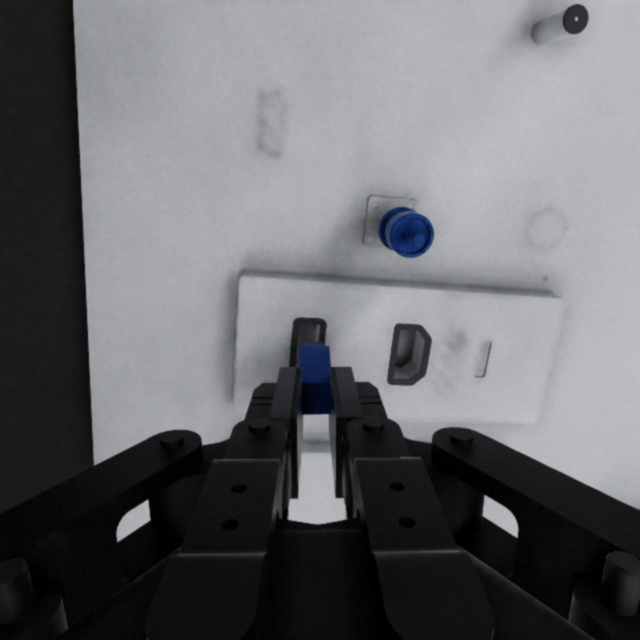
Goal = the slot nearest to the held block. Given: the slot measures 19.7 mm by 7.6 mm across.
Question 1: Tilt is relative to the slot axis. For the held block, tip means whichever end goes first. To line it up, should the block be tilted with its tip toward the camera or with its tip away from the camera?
Tilt it 4° with its tip toward the camera.

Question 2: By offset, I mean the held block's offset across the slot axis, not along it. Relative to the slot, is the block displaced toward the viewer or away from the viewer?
Away from the viewer

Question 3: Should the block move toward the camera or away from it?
toward

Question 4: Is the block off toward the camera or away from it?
away

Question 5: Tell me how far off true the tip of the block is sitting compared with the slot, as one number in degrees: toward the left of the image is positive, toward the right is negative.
-3°

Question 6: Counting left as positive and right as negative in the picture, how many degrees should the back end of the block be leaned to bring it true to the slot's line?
-3°

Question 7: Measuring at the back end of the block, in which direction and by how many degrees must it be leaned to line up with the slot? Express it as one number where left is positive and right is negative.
-3°

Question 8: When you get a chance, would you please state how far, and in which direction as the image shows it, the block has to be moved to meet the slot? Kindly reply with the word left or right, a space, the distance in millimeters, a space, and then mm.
left 1 mm

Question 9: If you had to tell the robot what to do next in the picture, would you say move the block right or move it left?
I'd say move it left.

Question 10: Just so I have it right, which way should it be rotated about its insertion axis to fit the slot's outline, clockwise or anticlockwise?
Clockwise

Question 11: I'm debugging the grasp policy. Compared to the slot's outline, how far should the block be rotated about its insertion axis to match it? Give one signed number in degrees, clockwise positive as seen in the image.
6°
